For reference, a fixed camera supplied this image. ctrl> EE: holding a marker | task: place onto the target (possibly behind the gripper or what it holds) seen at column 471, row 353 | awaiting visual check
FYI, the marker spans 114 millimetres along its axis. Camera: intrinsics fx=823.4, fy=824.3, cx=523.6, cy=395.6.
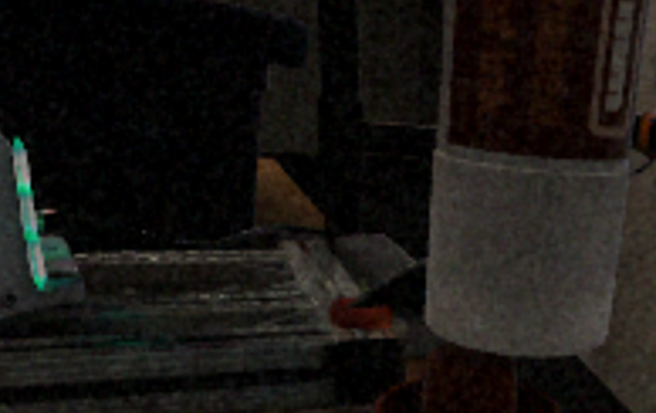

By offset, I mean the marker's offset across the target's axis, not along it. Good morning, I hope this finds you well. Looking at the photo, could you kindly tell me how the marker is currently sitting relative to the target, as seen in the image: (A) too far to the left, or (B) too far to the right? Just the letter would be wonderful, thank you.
B
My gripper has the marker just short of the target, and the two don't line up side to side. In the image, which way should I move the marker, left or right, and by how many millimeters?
Left, 4.2 mm
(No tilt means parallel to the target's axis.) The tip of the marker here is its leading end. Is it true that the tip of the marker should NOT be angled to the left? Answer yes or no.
yes
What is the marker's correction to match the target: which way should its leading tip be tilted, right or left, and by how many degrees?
Right, 2 degrees
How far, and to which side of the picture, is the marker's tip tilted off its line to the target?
2° to the left
